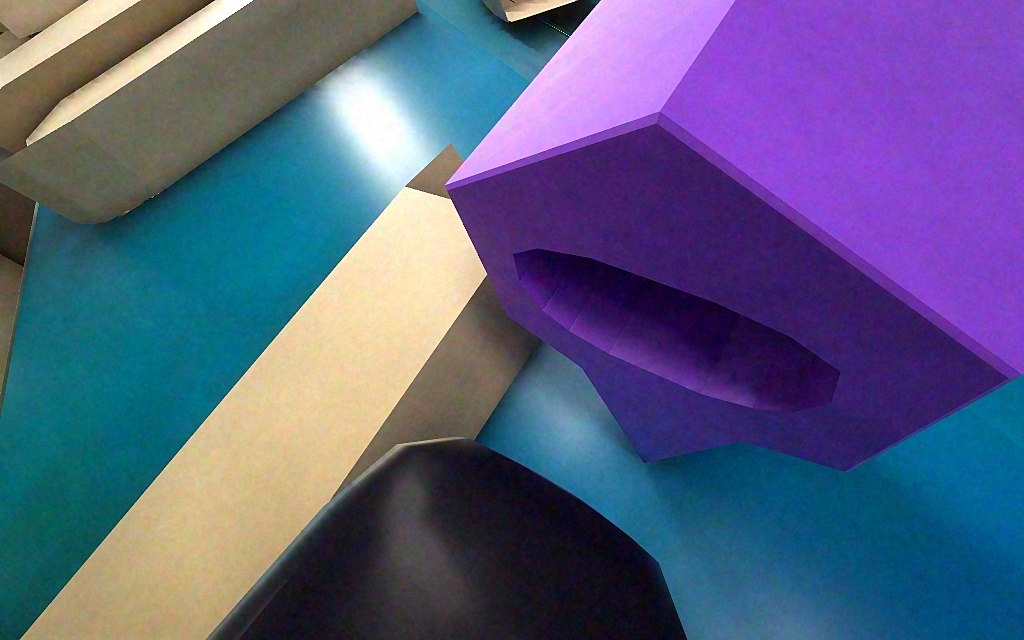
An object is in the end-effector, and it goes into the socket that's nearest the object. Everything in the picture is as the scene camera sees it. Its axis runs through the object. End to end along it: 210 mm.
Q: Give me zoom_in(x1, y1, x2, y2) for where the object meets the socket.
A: zoom_in(390, 40, 990, 640)
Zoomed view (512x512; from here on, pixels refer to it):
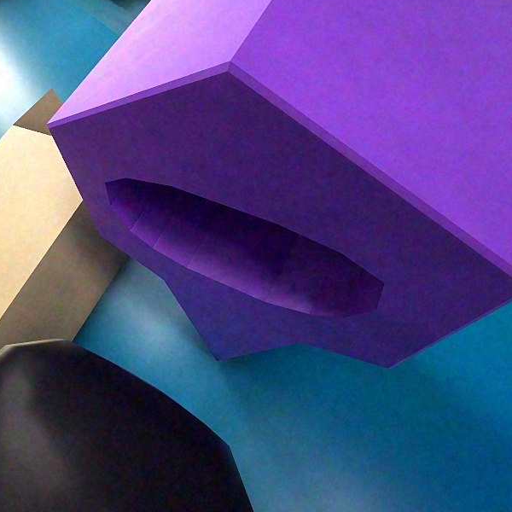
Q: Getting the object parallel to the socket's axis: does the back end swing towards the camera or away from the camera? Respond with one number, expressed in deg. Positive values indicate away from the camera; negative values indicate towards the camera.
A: 14
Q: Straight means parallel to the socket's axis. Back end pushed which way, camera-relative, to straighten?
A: Away from the camera.
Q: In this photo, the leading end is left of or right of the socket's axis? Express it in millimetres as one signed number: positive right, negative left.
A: 0
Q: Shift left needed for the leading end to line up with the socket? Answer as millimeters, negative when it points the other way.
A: 0
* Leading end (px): [140, 389]
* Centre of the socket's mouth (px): [220, 250]
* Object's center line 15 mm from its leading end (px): [91, 469]
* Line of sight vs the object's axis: 73°
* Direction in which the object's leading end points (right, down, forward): [0.57, -0.65, 0.51]
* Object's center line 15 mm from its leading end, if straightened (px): [94, 471]
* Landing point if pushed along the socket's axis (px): [219, 249]
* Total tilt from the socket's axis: 14°
